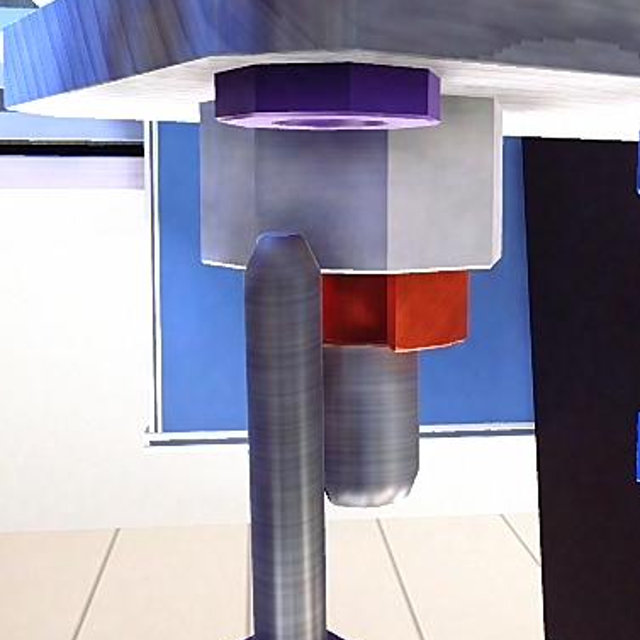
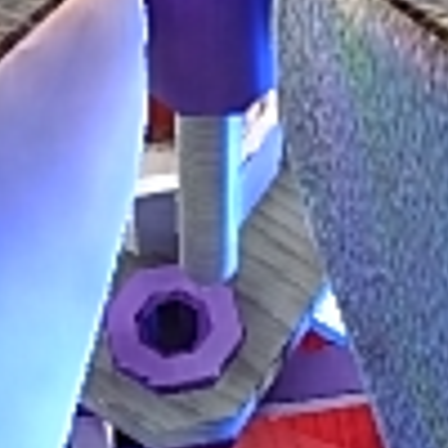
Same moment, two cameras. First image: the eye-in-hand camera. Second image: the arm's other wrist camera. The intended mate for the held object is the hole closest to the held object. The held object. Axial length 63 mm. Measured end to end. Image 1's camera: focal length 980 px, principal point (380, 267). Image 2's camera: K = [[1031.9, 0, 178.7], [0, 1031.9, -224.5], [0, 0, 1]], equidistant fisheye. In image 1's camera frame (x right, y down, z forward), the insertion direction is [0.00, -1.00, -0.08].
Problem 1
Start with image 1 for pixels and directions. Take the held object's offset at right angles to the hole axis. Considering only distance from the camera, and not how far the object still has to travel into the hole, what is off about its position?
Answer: It is too far from the camera
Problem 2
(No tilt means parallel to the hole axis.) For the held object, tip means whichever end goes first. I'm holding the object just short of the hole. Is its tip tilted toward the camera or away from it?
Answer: Toward the camera.
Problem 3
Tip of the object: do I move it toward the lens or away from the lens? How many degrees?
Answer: Away from the lens, 5.2°
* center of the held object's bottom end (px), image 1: (281, 233)
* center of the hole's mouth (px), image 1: (330, 123)
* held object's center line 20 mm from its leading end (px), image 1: (286, 447)
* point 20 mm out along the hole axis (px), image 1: (330, 355)
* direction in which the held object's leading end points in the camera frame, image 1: [0.00, -0.99, -0.17]
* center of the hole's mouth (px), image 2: (173, 322)
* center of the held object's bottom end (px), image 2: (207, 275)
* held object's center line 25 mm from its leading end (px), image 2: (208, 163)
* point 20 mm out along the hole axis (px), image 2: (171, 261)
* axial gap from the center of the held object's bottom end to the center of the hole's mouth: 10 mm
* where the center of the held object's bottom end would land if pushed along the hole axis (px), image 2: (206, 303)
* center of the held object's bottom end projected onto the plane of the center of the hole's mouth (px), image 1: (280, 125)
